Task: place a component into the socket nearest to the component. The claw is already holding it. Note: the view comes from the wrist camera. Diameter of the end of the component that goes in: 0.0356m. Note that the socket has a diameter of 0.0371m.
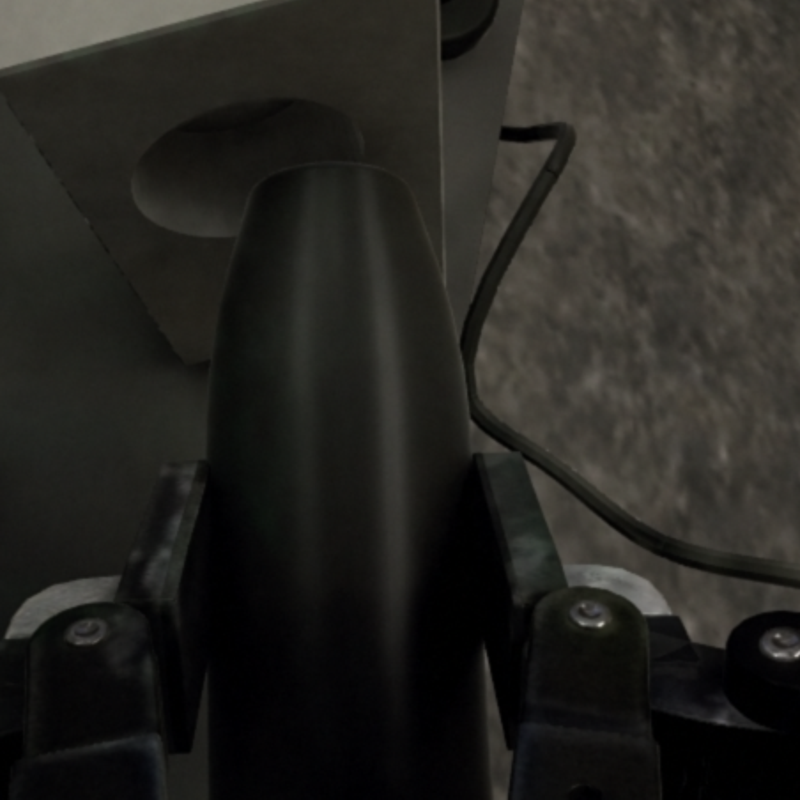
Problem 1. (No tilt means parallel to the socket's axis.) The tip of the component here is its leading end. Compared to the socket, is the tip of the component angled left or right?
Right.
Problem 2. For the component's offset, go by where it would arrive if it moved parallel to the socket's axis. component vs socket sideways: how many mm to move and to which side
11 mm, left
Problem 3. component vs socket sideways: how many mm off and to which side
11 mm, right
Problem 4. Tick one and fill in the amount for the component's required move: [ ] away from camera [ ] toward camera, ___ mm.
Away from camera, 2 mm
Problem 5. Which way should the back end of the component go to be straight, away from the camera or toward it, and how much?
Toward the camera, 9.7 degrees.
